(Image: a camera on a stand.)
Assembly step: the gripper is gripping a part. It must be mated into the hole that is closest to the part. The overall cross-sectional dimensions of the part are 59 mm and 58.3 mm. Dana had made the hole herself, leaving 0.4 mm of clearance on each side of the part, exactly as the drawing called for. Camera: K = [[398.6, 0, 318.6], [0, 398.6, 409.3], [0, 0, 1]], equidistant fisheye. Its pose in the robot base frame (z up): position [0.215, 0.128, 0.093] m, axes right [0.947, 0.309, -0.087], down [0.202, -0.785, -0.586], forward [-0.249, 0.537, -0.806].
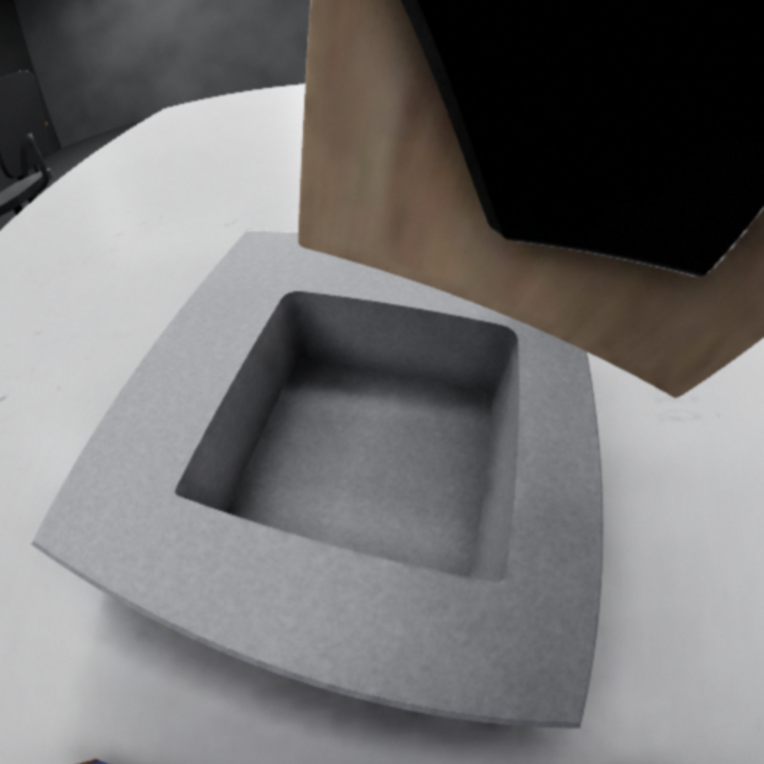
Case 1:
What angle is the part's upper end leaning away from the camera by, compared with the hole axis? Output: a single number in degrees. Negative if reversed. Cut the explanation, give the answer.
-9

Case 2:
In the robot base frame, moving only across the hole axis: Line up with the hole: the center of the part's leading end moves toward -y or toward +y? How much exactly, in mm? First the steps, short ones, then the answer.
Move to the right ≈ -20.8 mm, along [1.00, -0.01, 0.00]
Move further from the camera ≈ -22.2 mm, along [0.01, 1.00, 0.00]
y: -20.8 × -0.01 + -22.2 × 1.0 = -22.0 mm
Answer: -y, 22.0 mm

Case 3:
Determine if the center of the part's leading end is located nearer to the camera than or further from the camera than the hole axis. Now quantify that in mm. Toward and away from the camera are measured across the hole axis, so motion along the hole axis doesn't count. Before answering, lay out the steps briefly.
Bottom at (518,200), hole at (372,399)
Gap along the axis ≈ 35.2 mm
Pushed straight in, it lands at (483,343)
Its miss has a component of 77.7 px further from the camera
Scale that way ≈ 3.51 px/mm
Offset = 77.7 / 3.51 = 22.1 mm
Answer: Further, 22.1 mm

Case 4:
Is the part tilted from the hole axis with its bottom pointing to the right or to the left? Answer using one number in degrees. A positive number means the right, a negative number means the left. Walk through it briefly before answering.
Bottom at (518,200)
10 mm back along its center line: (541,155)
If it were straight, that would be at (528,147)
The difference has a component of 13.0 px to the right
At about 6.12 px/mm, that's 13.0 / 6.12 = 2.1 mm
Its upper end leans asin(2.1 / 10) = 12° that way, so its bottom points to the left
Answer: -12

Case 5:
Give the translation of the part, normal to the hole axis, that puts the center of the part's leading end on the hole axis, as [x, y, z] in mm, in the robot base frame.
[-21.0, -21.9, 0.0]

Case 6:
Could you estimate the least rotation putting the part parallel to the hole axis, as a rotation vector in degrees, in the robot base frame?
[-9, -12, 0]

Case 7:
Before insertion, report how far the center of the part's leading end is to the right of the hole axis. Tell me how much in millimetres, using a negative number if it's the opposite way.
+20.8

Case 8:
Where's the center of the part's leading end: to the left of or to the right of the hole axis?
Right

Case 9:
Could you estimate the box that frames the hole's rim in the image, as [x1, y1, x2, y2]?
[172, 289, 517, 583]

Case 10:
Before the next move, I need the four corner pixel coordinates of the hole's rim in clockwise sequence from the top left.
(286,289), (517,328), (504,583), (172,494)

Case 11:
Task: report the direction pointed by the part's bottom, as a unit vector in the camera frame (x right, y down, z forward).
[-0.07, 0.40, 0.91]

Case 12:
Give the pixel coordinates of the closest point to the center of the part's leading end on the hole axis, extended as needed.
(374,238)
